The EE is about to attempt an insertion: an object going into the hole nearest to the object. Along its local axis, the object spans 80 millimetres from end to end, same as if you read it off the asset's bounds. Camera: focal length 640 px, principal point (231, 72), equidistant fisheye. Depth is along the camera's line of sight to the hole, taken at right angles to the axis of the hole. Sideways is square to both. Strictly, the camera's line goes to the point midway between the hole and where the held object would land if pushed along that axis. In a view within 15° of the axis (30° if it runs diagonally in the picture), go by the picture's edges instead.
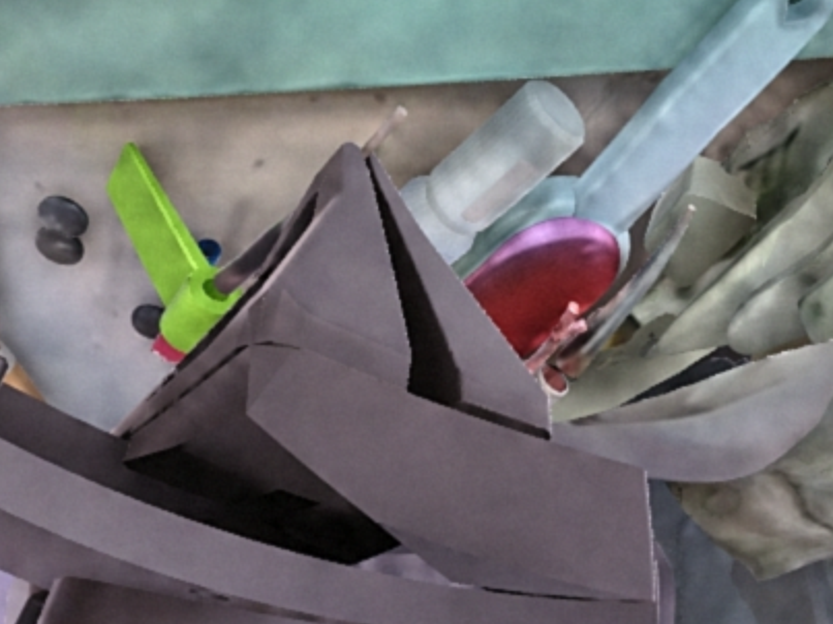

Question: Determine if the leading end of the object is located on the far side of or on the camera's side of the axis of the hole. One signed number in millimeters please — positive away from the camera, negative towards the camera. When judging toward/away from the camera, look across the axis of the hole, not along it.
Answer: -4.8

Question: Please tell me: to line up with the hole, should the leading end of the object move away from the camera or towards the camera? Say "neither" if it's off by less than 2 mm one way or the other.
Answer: away

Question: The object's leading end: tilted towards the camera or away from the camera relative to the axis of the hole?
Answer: away

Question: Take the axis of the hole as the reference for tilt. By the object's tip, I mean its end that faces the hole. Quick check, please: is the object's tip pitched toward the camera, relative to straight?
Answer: No

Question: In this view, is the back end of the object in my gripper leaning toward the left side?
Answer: No

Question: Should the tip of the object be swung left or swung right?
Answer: It should be swung right.

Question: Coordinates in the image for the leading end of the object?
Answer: (224, 283)

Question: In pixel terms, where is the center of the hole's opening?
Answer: (216, 289)

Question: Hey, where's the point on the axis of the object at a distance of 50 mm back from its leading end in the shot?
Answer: (337, 199)

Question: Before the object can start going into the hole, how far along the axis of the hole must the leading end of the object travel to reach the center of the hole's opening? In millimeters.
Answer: 9.5 mm

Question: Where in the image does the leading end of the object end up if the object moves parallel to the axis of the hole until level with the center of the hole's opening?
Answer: (210, 300)

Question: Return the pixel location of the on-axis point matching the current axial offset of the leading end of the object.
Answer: (229, 272)
